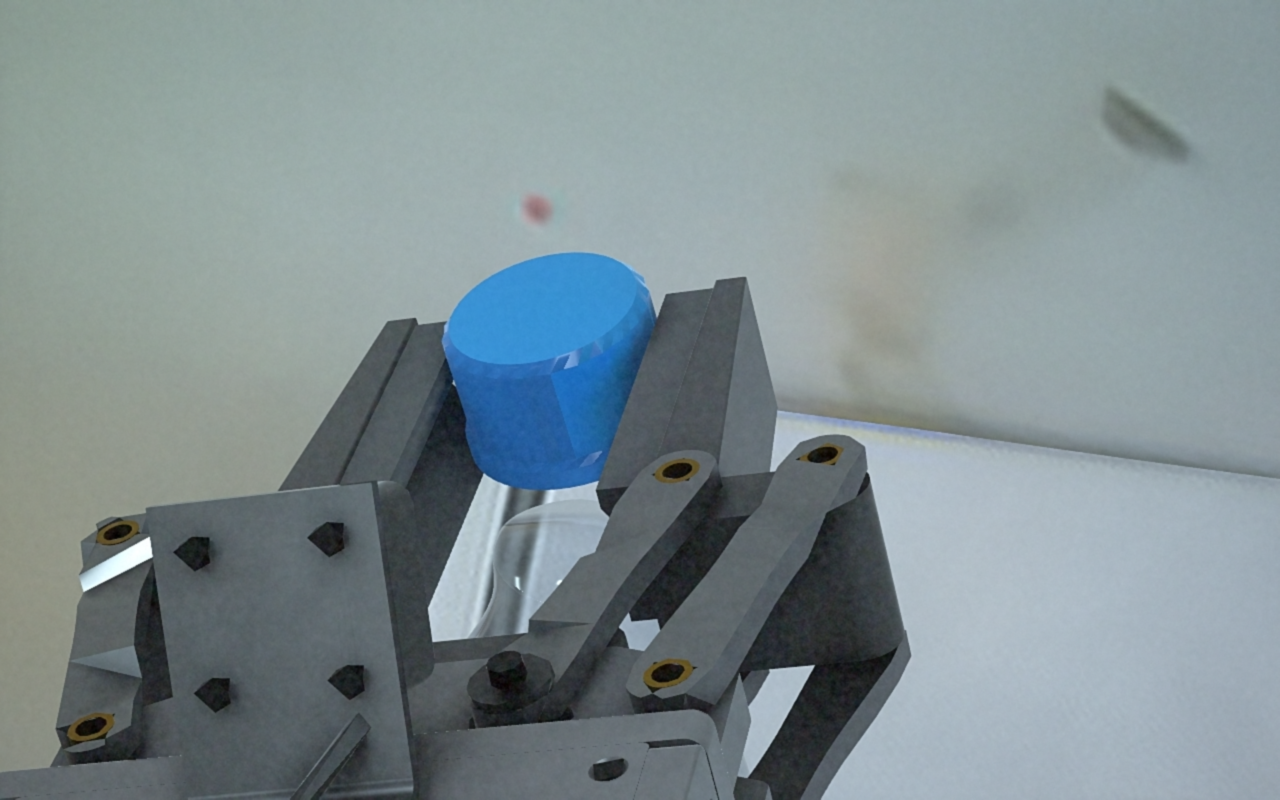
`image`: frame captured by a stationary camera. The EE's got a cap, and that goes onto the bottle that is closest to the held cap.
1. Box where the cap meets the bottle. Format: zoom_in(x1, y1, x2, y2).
zoom_in(390, 360, 820, 790)
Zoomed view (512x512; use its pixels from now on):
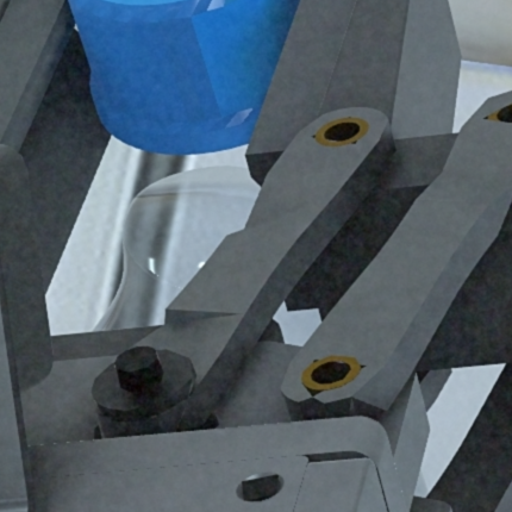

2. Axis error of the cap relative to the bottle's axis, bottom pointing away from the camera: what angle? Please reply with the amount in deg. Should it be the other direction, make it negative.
-1.5

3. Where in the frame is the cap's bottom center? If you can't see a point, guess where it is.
[223, 74]

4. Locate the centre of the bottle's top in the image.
[224, 227]

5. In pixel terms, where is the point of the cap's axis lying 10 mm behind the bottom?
[203, 9]

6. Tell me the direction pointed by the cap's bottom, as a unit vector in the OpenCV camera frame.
[0.24, 0.80, 0.55]

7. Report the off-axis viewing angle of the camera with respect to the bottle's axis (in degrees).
51.5

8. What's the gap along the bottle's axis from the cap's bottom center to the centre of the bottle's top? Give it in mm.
24.7 mm

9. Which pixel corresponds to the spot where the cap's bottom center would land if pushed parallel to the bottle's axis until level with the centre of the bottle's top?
[221, 230]
